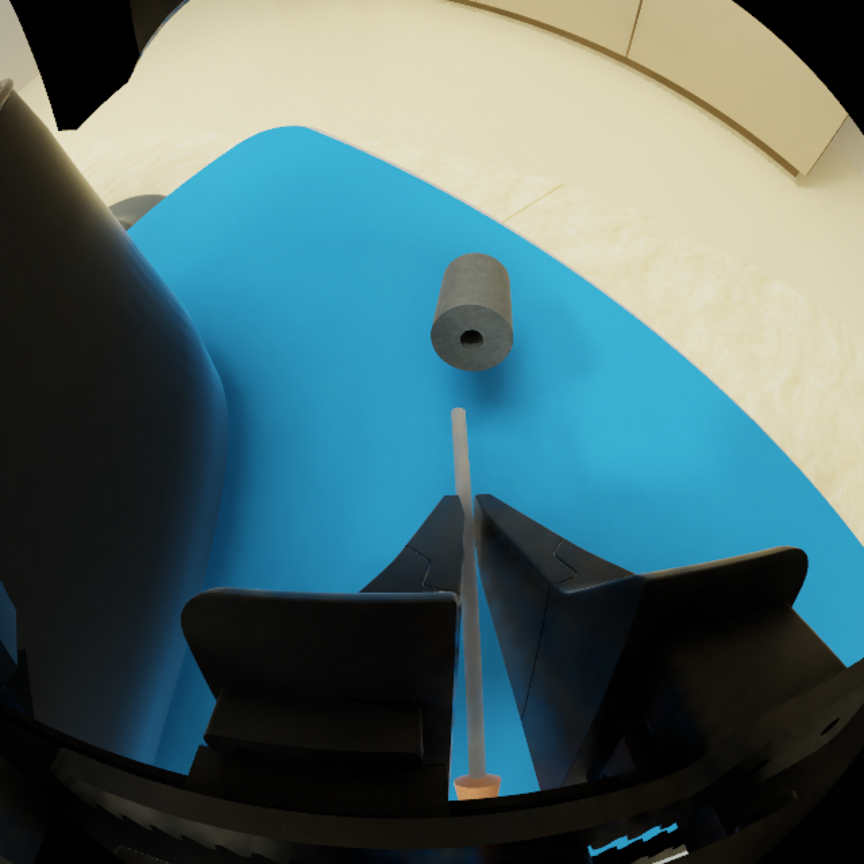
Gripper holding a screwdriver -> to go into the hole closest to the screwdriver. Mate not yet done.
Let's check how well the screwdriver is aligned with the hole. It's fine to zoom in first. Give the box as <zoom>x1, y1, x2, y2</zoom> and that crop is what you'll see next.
<zoom>350, 280, 570, 500</zoom>
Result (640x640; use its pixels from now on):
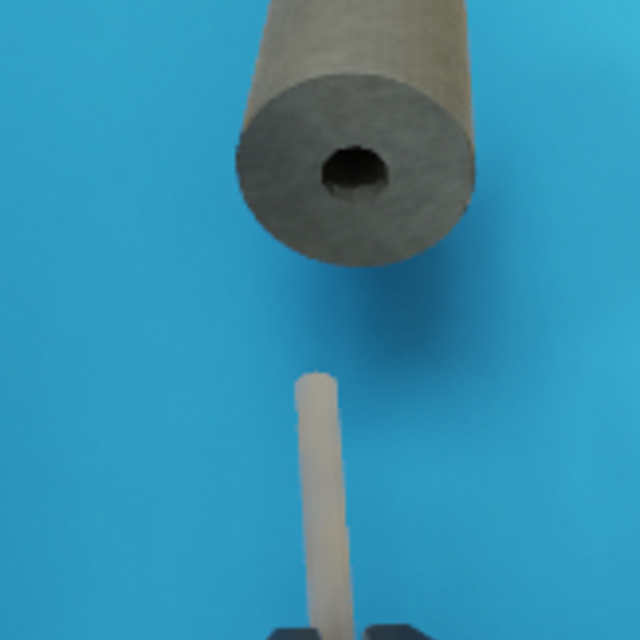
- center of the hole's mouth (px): (354, 175)
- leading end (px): (315, 380)
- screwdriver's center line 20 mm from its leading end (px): (327, 562)
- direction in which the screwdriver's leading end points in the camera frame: [-0.03, -0.89, 0.44]
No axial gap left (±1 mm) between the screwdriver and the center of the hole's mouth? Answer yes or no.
no
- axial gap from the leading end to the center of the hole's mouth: 25 mm
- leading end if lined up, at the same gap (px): (342, 320)
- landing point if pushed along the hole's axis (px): (331, 231)
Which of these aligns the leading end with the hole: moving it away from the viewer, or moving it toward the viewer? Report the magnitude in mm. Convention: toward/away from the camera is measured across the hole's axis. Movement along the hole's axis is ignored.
toward, 8 mm
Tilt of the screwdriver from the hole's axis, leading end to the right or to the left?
left
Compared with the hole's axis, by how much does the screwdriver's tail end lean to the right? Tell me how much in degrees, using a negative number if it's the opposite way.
8.9
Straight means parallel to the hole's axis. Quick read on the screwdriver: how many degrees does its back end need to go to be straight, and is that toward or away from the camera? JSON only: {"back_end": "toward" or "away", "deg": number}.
{"back_end": "toward", "deg": 16.6}
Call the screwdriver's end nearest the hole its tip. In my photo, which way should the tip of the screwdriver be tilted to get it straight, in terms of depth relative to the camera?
Away from the camera
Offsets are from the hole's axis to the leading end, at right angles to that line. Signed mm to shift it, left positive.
-2 mm
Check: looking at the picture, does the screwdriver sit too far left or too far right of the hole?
Too far left
